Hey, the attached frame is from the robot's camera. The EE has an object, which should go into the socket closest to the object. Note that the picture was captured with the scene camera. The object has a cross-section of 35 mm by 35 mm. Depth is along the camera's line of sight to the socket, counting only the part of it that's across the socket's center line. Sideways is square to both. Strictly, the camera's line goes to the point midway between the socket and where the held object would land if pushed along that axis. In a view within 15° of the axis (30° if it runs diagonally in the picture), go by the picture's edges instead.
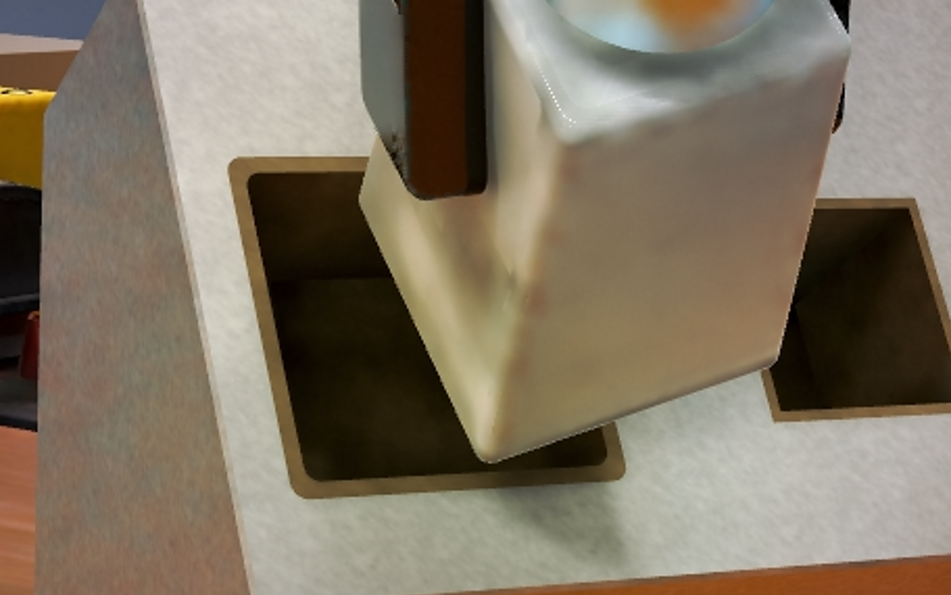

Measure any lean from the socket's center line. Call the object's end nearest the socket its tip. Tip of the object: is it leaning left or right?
Right.

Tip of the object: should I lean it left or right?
Left.

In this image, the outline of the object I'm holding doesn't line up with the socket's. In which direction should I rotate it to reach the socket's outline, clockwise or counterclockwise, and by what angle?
Clockwise, 10°.

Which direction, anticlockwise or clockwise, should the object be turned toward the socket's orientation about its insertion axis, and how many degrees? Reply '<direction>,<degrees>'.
clockwise,10

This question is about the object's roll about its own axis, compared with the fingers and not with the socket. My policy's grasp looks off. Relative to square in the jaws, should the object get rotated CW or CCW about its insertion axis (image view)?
CW

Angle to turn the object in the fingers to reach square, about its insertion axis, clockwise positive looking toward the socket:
+9°

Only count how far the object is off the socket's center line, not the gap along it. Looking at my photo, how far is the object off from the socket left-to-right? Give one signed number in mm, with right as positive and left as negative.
+8 mm

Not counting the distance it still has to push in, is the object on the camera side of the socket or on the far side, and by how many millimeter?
On the far side, 9 mm.
